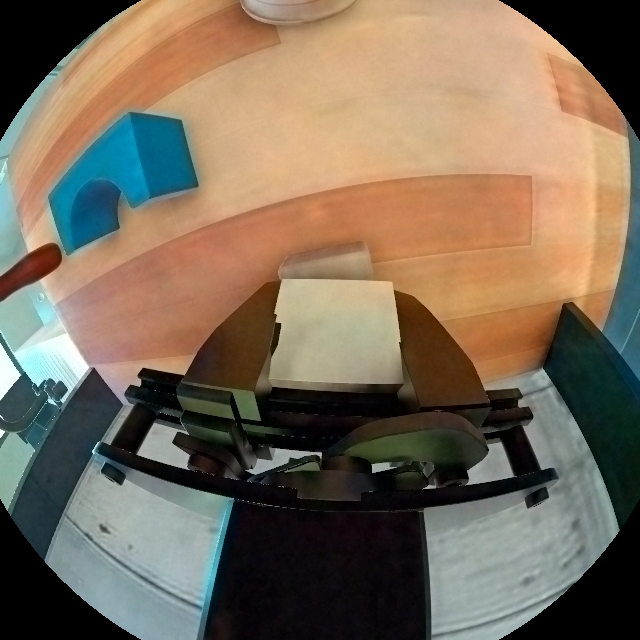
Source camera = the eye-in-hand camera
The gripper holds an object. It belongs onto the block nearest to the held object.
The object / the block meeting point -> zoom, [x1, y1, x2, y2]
[220, 190, 460, 430]
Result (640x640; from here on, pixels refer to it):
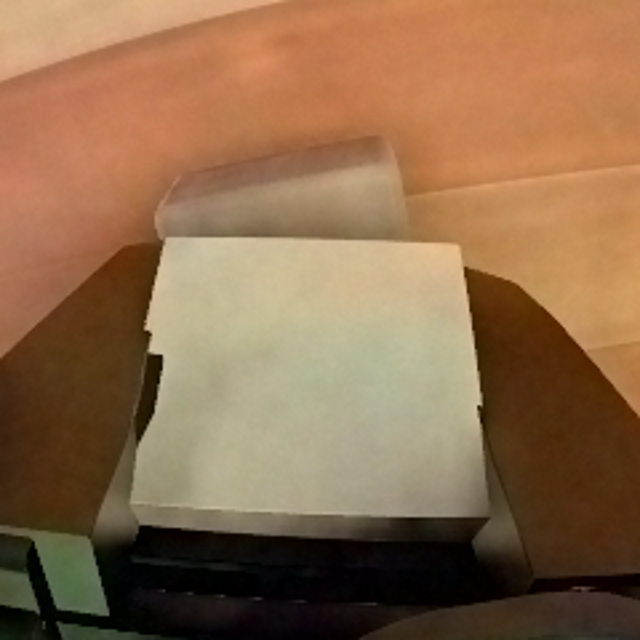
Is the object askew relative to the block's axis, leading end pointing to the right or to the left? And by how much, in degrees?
left, 1 degree
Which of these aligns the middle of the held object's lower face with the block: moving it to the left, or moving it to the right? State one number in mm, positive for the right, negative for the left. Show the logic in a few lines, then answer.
Leading end at (311, 326), block at (296, 294)
Gap along the axis ≈ 7.3 mm
Pushed straight on, it lands at (312, 296)
Its miss has a component of 16.5 px to the right
Scale that way ≈ 8.06 px/mm
Offset = 16.5 / 8.06 = 2.0 mm
So: -2.0
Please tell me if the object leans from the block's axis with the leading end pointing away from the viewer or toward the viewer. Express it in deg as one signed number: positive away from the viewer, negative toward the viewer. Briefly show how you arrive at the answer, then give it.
If it were straight, the object would be seen about 31° from end-on
It's seen about 52° from end-on
Its rear end leans 52 - 31 = 21° away from the viewer, so its leading end points toward the viewer
So: -21
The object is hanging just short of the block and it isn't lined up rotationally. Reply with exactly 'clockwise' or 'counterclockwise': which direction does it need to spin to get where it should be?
counterclockwise
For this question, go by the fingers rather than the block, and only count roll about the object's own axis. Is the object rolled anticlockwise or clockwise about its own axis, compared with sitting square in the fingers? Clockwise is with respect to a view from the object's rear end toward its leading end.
anticlockwise
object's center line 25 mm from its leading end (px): (302, 534)
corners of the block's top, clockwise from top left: (146, 210), (399, 160), (430, 371), (212, 403)
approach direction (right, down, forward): [0.08, -0.54, 0.84]
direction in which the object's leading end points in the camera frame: [0.07, -0.81, 0.58]
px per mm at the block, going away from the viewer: 7.1
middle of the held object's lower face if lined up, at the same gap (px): (293, 324)
